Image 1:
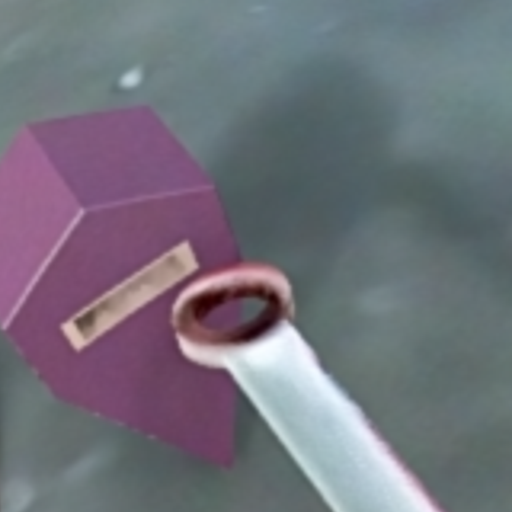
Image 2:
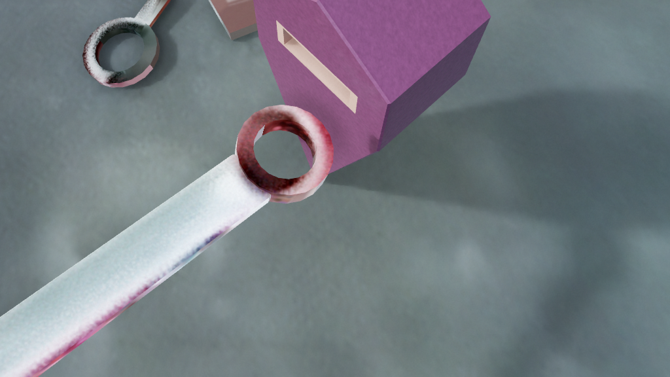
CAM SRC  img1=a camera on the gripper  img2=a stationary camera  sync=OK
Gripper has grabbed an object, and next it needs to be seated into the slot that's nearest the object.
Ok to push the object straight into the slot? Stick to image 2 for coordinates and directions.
Not yet. Tilt the object's rear end 4 degrees down in the image and 8 degrees away from the camera, pivoting on its leading end. Turn it 7 degrees counterclockwise, as seen from its rear end. Move the object 12.3 mm up in the image and 7.1 mm away from the camera. Then push it straight in.
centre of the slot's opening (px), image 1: (130, 295)
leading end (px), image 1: (210, 283)
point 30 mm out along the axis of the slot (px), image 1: (193, 385)
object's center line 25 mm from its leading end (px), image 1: (262, 349)
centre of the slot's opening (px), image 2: (316, 67)
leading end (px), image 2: (319, 127)
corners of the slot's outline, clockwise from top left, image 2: (282, 28), (350, 91), (348, 106), (284, 44)
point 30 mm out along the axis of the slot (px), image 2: (228, 138)
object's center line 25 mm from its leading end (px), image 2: (241, 185)
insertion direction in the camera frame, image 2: [0.72, -0.64, 0.25]
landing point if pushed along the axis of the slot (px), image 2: (353, 98)
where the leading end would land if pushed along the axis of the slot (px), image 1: (185, 251)
